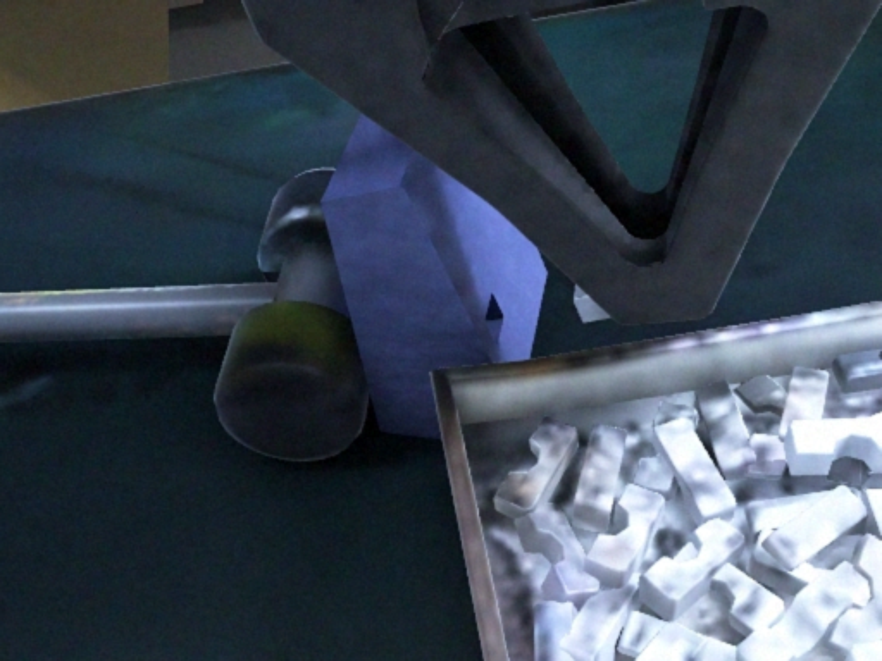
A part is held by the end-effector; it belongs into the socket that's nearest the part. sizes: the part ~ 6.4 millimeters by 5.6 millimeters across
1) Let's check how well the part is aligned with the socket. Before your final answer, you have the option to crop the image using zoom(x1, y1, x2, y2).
zoom(410, 200, 650, 440)
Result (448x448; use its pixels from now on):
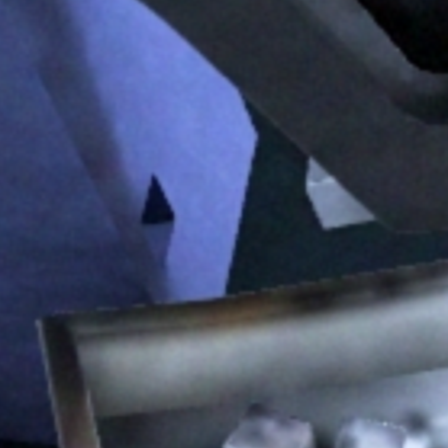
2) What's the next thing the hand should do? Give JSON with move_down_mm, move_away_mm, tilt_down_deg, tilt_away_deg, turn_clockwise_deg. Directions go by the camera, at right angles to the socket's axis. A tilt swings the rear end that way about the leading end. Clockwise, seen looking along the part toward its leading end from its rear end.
{"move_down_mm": 1.6, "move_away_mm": 5.7, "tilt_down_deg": 4, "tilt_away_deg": 0, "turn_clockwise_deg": 0}
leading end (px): (318, 183)
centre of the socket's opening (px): (158, 221)
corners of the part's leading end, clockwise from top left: (310, 134), (331, 180), (325, 232), (304, 186)
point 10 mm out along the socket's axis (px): (261, 209)
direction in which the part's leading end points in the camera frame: [-0.90, 0.17, 0.41]
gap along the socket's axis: 1.71 cm
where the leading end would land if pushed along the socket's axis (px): (132, 206)
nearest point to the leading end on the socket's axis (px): (338, 199)
